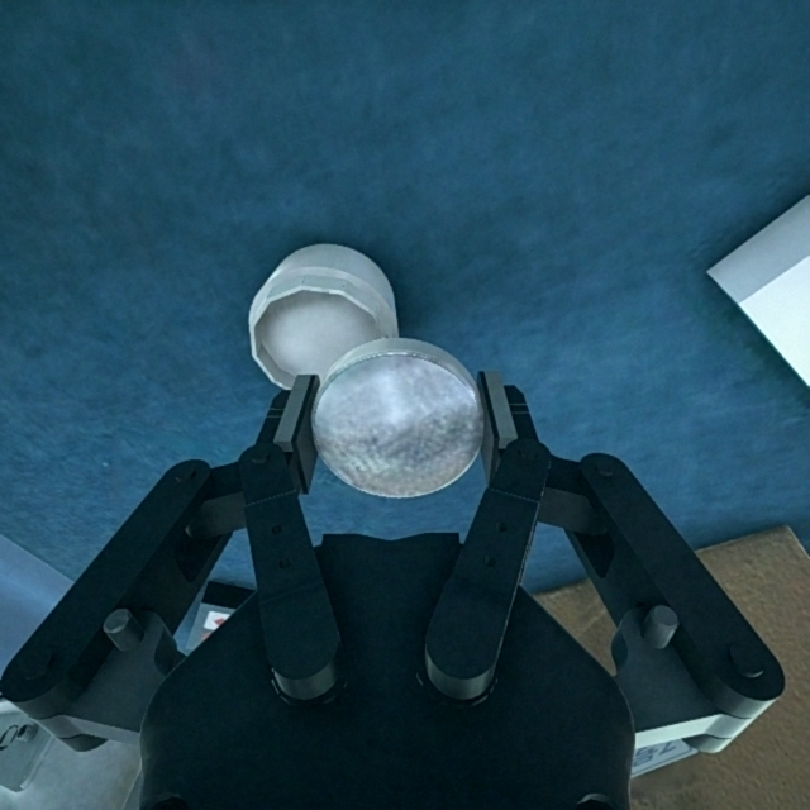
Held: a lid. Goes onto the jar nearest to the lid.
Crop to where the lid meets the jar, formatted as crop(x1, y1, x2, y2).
crop(140, 180, 560, 600)
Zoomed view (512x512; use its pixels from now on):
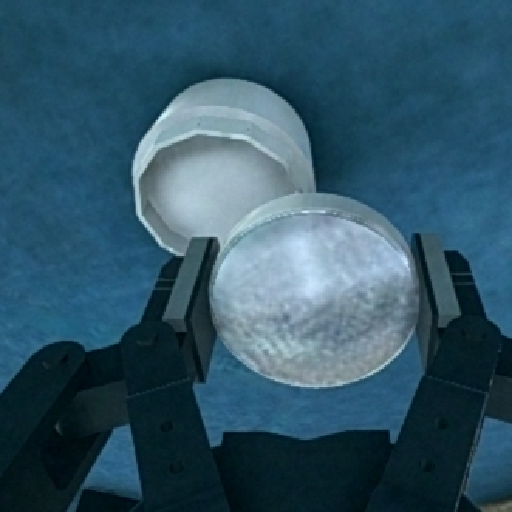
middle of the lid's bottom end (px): [315, 285]
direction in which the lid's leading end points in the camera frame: [0.02, -0.50, 0.87]
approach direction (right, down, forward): [0.02, -0.67, 0.74]
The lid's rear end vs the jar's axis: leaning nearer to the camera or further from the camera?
nearer
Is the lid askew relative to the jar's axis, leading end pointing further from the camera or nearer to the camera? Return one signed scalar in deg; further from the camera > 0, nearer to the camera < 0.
12
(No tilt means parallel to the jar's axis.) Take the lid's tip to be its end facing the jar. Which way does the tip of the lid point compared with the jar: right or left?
Right
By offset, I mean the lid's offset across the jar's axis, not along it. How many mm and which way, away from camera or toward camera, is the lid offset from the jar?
8.3 mm away from the camera.
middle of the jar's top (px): [220, 207]
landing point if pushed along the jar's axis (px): [317, 244]
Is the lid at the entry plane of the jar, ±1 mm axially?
no
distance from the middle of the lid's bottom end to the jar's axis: 31.0 mm
